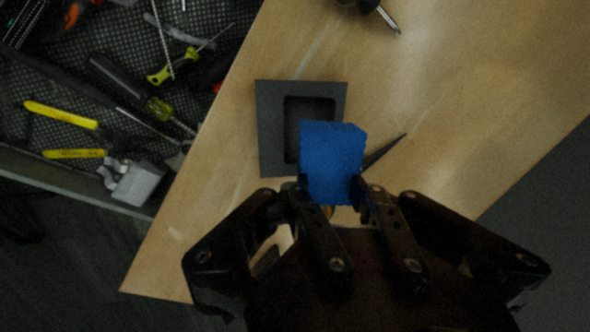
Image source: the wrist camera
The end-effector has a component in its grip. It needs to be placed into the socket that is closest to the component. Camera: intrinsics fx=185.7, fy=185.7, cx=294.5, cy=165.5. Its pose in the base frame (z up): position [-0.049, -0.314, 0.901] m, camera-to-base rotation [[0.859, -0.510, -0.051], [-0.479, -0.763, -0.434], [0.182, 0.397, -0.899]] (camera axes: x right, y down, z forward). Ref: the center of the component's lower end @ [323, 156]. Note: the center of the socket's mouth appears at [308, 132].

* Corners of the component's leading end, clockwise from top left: [298, 119], [355, 120], [344, 187], [296, 186]
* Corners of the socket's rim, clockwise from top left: [283, 95], [336, 96], [329, 162], [283, 164]
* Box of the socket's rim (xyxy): [283, 95, 336, 164]
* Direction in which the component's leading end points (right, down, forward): [-0.01, -0.41, 0.91]
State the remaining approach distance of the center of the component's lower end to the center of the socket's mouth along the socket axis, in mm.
Unclear from this far: about 25 to 44 mm. A closer look would settle it.
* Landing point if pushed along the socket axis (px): [314, 146]
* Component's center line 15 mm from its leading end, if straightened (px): [329, 162]
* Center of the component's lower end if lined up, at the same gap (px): [317, 140]
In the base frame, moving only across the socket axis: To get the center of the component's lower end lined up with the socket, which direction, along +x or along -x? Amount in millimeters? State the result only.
+x, 1.5 mm
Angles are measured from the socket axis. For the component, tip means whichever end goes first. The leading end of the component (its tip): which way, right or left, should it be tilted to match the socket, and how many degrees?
Left, 10.1°
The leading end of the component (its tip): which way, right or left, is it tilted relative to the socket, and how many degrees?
Right, 10.1°
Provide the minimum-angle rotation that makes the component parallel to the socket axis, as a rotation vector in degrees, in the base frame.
[5, 9, 0]
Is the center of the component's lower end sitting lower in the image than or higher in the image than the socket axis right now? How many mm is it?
Lower, 14.8 mm
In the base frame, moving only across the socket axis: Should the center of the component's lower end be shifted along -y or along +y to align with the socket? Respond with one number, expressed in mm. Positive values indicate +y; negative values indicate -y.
16.1
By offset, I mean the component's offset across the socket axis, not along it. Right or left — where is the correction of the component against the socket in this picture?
Left
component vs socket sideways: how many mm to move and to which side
6.5 mm, left
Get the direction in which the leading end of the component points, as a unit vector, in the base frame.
[0.16, -0.08, -0.98]
